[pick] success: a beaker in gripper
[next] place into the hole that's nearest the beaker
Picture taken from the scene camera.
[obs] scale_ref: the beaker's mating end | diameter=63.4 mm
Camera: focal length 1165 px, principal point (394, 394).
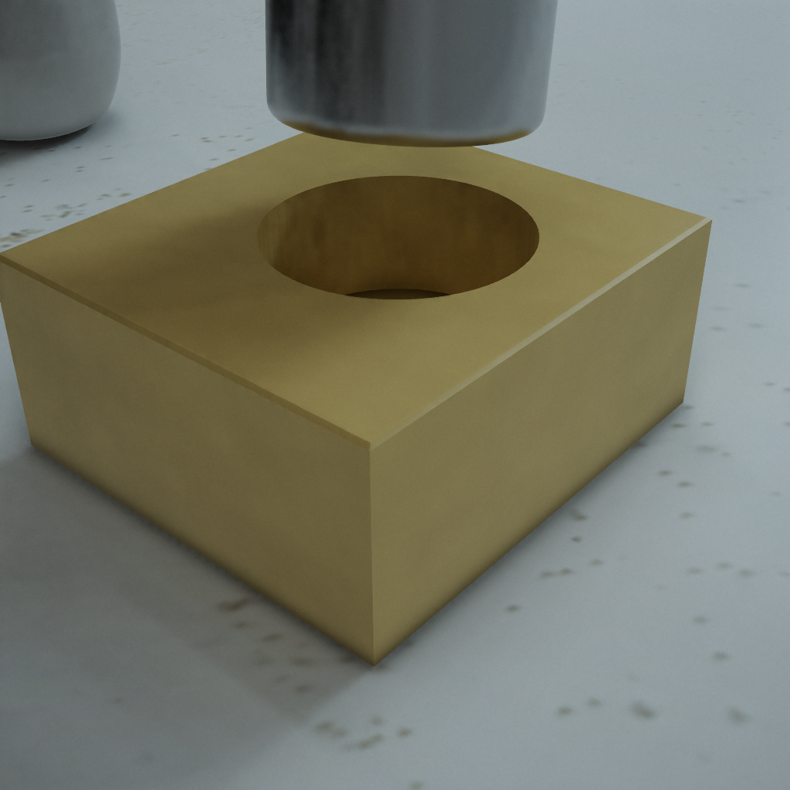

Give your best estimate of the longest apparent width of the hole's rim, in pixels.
284
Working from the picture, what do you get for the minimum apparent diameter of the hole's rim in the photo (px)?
123
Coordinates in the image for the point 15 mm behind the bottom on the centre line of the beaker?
(408, 53)
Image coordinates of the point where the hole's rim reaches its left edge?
(256, 231)
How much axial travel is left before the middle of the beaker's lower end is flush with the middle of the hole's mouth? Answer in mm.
21.1 mm
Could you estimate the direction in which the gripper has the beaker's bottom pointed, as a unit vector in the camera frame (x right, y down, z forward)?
[-0.05, 0.92, 0.40]
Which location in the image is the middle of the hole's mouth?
(397, 231)
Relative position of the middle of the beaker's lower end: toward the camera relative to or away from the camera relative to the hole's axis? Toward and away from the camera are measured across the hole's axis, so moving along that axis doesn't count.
Away
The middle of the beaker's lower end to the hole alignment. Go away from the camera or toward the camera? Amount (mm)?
13.0 mm toward
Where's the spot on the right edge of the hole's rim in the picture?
(538, 231)
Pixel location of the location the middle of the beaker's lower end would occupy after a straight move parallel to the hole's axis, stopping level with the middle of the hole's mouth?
(404, 207)
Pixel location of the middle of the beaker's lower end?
(405, 121)
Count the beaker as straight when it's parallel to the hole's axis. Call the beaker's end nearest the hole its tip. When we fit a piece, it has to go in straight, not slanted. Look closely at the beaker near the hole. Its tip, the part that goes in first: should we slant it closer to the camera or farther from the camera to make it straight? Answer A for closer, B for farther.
B
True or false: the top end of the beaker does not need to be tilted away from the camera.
True
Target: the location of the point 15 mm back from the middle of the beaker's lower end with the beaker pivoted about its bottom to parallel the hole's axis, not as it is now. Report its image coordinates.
(405, 56)
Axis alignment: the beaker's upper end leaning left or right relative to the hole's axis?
Right
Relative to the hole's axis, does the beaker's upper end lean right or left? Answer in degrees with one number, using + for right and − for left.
3
